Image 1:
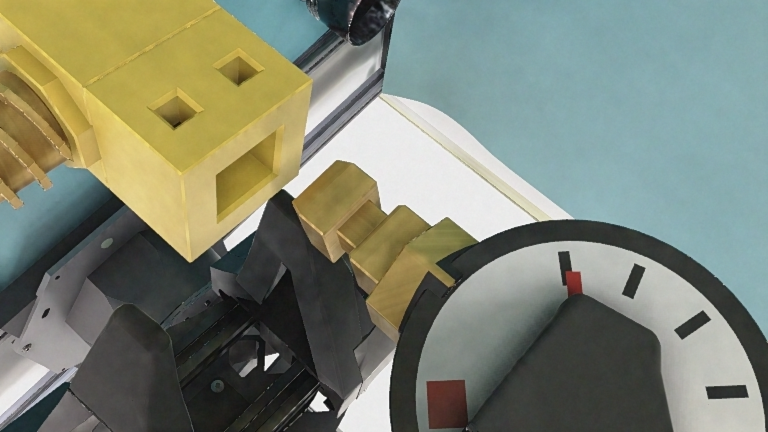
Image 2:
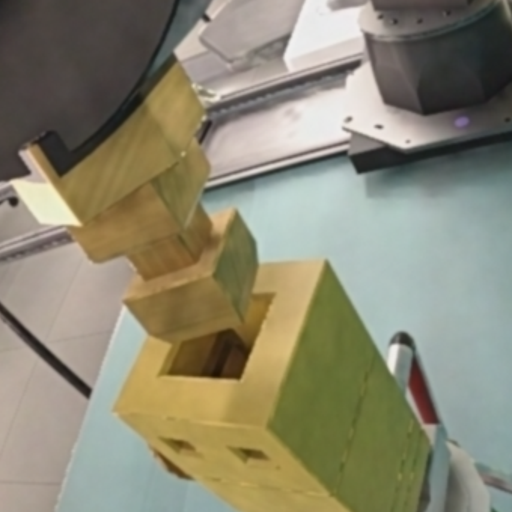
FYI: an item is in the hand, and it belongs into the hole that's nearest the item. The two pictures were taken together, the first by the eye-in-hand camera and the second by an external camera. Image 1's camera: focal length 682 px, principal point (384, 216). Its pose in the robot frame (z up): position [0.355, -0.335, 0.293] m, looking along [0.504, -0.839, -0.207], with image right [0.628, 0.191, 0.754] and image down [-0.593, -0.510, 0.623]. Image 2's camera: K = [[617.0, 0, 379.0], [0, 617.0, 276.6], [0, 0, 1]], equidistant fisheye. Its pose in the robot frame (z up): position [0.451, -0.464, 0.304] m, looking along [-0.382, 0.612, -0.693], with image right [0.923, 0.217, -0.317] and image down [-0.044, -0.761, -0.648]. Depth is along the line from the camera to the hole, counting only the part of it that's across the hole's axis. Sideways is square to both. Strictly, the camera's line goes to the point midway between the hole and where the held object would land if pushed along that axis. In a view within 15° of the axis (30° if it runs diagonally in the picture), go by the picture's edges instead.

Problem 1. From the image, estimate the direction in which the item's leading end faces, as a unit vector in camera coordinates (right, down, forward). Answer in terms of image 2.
[0.35, 0.72, 0.59]
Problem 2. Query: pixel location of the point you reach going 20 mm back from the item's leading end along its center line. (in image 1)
(409, 270)
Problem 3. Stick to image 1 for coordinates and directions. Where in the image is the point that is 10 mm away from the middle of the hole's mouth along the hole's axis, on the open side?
(295, 214)
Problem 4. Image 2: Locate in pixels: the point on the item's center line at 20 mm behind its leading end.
(121, 165)
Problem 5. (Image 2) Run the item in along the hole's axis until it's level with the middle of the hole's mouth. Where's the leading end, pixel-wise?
(251, 350)
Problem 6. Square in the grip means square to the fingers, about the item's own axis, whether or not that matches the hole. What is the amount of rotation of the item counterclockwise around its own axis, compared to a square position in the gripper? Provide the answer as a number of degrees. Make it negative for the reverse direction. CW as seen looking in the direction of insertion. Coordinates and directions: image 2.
8
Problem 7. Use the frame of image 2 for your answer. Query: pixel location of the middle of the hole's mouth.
(215, 335)
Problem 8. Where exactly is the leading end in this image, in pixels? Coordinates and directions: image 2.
(215, 305)
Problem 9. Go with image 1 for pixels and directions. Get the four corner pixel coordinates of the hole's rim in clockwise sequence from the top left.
(218, 175), (281, 127), (276, 175), (219, 220)
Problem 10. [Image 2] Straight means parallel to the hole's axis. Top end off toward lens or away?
away
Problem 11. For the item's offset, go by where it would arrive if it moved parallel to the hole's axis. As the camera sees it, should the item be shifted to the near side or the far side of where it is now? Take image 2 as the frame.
the far side
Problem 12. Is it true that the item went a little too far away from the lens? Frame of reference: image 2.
No
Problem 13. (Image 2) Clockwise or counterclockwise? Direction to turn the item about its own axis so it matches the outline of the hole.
clockwise
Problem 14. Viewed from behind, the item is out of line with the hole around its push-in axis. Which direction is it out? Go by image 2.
Counterclockwise
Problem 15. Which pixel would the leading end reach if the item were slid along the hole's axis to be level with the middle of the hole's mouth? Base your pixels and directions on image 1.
(278, 159)
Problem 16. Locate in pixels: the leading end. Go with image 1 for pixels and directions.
(319, 193)
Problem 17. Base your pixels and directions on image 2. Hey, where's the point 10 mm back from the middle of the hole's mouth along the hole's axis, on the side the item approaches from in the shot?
(176, 287)
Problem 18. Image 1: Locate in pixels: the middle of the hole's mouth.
(249, 175)
